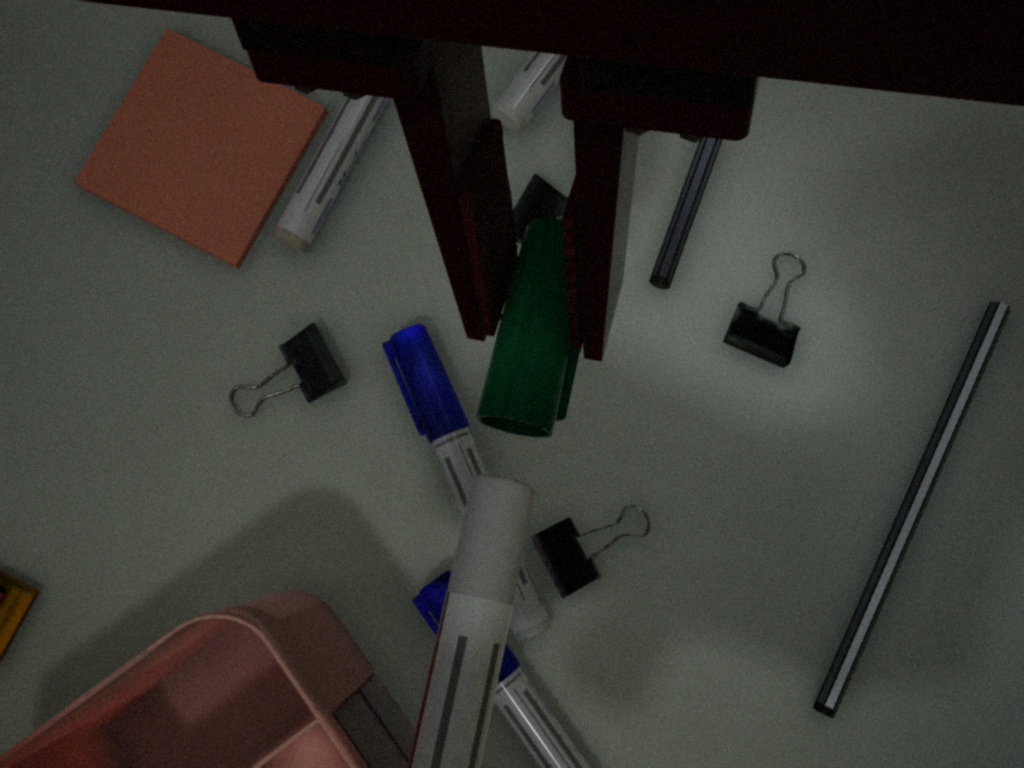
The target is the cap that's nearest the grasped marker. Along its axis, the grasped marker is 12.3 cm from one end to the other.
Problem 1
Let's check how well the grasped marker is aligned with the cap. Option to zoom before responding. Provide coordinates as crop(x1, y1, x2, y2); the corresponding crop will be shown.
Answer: crop(380, 360, 770, 750)
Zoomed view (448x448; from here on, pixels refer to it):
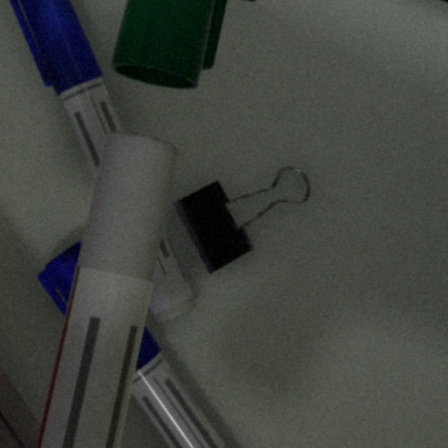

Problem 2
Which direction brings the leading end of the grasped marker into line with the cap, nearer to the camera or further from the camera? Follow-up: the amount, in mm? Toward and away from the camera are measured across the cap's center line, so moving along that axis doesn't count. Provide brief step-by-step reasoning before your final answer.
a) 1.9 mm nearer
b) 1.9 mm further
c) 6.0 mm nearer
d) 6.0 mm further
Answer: Leading end at x=143, y=139, cap at x=154, y=76
Gap along the axis ≈ 11.2 mm
Pushed straight in, it lands at x=156, y=79
Its miss has a component of 2.1 px further from the camera
Scale that way ≈ 1.08 px/mm
Offset = 2.1 / 1.08 = 1.9 mm
Answer: a

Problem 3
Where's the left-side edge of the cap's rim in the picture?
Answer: x=114, y=67

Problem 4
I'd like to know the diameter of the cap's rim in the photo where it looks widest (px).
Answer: 80

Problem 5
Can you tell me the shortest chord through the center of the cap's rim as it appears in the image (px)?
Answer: 16

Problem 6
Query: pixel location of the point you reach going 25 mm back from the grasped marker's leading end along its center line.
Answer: x=113, y=280

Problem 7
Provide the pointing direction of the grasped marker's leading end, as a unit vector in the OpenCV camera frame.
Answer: [0.21, -0.95, 0.24]
